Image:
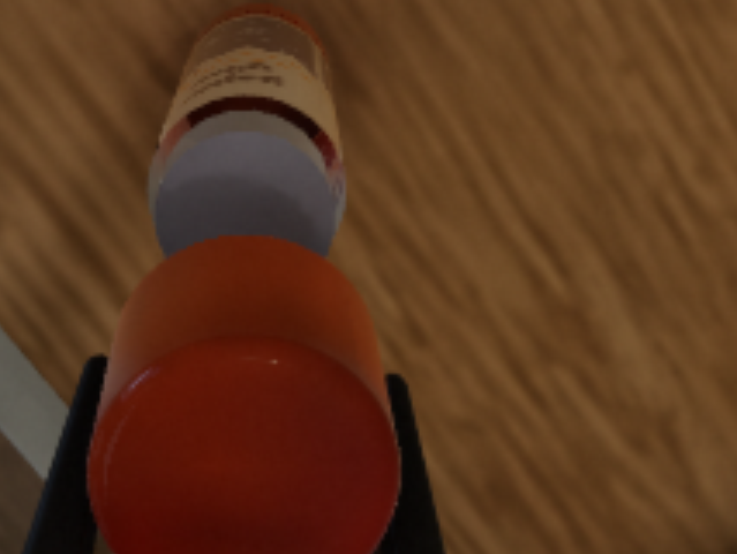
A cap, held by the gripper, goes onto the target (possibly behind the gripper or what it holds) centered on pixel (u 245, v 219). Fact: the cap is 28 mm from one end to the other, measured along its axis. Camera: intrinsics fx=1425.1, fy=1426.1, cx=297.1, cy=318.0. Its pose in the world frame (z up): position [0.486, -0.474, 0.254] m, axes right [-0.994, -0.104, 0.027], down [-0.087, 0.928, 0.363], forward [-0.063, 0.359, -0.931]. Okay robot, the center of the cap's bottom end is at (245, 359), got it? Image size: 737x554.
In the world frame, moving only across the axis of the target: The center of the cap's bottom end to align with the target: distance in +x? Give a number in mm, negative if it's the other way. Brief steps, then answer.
Move right ≈ -0.3 mm, along [-1.00, -0.07, 0.00]
Move away from the camera ≈ -5.0 mm, along [-0.07, 1.00, 0.00]
x: -0.3 × -1.0 + -5.0 × -0.07 = 0.6 mm
Answer: +0.6
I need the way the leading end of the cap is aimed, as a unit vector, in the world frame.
[0.03, 0.00, -1.00]
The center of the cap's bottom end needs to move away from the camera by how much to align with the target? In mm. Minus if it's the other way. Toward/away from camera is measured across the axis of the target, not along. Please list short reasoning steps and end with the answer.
Leading end at (245, 359), target at (245, 219)
Gap along the axis ≈ 31.6 mm
Pushed straight on, it lands at (247, 258)
Its miss has a component of 38.9 px away from the camera
Scale that way ≈ 7.86 px/mm
Offset = 38.9 / 7.86 = 4.9 mm
Answer: -4.9
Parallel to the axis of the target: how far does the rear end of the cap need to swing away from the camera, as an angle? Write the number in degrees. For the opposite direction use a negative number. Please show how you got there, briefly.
If it were straight, the cap would be seen about 23° from end-on
It's seen about 23° from end-on
Its rear end leans 23 - 23 = 0°
Answer: 0
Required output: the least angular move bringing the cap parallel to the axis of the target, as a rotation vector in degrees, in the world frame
[0, 1, 0]
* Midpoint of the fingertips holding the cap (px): (257, 395)
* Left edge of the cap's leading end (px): (111, 358)
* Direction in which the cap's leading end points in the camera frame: [-0.05, -0.37, 0.93]
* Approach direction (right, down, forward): [-0.03, -0.36, 0.93]
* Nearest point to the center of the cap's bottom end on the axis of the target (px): (243, 314)
